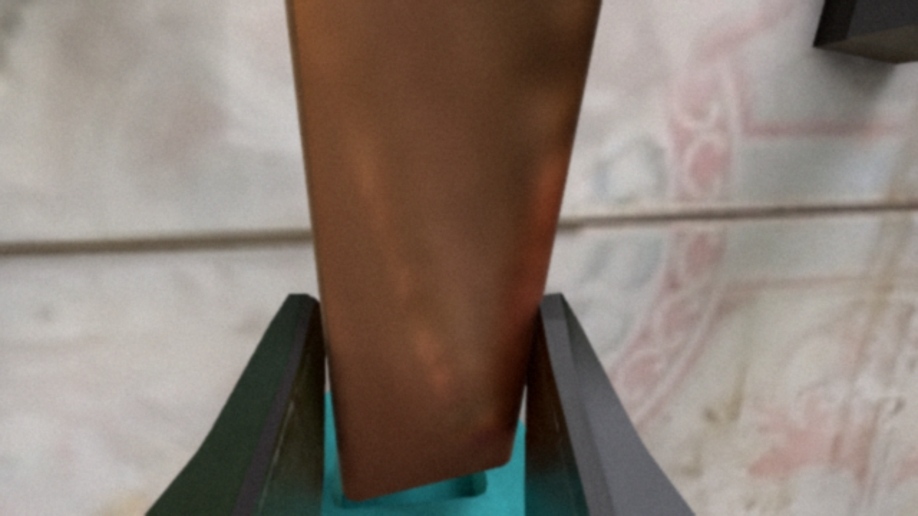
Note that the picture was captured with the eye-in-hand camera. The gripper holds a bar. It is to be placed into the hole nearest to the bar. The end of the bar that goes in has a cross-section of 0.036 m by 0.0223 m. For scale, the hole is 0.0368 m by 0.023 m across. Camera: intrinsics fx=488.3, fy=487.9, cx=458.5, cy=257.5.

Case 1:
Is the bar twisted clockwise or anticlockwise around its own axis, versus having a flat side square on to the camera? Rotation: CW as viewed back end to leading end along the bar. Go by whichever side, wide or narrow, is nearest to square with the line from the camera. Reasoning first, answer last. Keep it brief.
Across its leading end, its midline runs from (337, 456) to (497, 421)
Square to the camera, that would run from (338, 436) to (502, 438)
So it's rolled about 15° anticlockwise
Final answer: anticlockwise
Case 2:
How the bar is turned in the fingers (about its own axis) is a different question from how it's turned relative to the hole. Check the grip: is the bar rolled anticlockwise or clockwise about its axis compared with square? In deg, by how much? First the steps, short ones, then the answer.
Across its leading end, its midline runs from (337, 456) to (497, 421)
Square in the fingers, that would run from (338, 437) to (502, 438)
So it's rolled about 15° anticlockwise
Final answer: 15 degrees anticlockwise
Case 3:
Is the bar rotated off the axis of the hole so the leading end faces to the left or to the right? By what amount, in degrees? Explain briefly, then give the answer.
Leading end at (421, 437)
50 mm back along its center line: (428, 246)
If it were straight, that would be at (425, 244)
The difference has a component of 3.6 px to the right
At about 6.11 px/mm, that's 3.6 / 6.11 = 0.6 mm
Its back end leans asin(0.6 / 50) = 1° that way, so its leading end points to the left
Final answer: 1 degree left
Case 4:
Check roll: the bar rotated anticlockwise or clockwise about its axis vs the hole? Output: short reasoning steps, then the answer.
Across its leading end, its midline runs from (337, 456) to (497, 421)
Matched to the hole, that would run from (337, 443) to (501, 432)
So it's rolled about 10° anticlockwise
Final answer: anticlockwise
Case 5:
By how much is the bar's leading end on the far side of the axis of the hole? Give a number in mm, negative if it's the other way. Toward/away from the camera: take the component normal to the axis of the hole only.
-6.6
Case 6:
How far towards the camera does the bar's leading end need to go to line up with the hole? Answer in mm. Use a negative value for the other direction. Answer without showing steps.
-6.6
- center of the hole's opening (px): (409, 458)
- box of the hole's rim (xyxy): [329, 415, 489, 510]
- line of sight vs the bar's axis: 36 degrees
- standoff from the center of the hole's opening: 17.0 mm
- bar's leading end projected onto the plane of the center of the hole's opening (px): (420, 482)
